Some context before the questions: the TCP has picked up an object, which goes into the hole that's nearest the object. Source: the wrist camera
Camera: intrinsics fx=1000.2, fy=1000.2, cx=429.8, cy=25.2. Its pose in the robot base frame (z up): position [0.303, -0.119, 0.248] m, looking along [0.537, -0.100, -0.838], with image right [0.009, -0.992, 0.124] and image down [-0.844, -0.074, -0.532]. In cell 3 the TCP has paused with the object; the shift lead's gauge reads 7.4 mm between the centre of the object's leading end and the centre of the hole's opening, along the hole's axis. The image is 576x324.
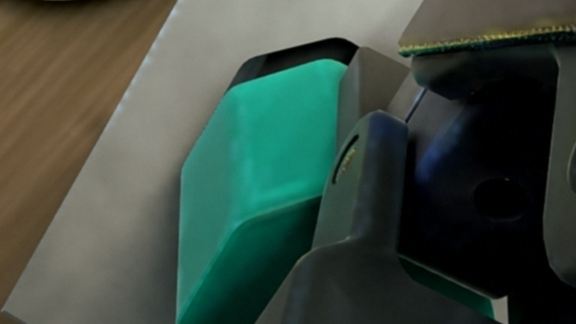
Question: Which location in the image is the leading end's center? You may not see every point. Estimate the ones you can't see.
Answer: (309, 176)
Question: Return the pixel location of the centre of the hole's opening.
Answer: (321, 165)
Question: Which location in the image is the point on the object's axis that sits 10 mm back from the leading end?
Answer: (317, 208)
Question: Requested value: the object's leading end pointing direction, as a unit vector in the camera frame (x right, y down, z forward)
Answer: [-0.22, -0.34, 0.92]
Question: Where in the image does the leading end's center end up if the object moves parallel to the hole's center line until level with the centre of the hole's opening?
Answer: (318, 165)
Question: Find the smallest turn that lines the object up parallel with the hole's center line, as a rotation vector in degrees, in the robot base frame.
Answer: [-12, 13, -12]
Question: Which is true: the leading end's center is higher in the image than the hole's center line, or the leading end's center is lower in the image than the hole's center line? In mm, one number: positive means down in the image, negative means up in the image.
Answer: 0
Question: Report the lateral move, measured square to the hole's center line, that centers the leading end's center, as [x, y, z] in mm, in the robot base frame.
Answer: [-0.1, -0.6, 0.0]
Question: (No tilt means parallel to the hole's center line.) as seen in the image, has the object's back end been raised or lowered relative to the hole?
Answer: it's been lowered.
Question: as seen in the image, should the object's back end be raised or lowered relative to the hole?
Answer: it should be raised.
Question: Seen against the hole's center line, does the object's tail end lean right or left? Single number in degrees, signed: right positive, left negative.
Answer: 16
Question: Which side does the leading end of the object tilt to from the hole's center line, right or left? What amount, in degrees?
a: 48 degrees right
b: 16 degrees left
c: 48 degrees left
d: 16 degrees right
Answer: b
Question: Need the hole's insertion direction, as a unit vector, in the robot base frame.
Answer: [0.62, -0.15, -0.77]
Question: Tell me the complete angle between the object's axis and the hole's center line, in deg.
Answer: 22 degrees
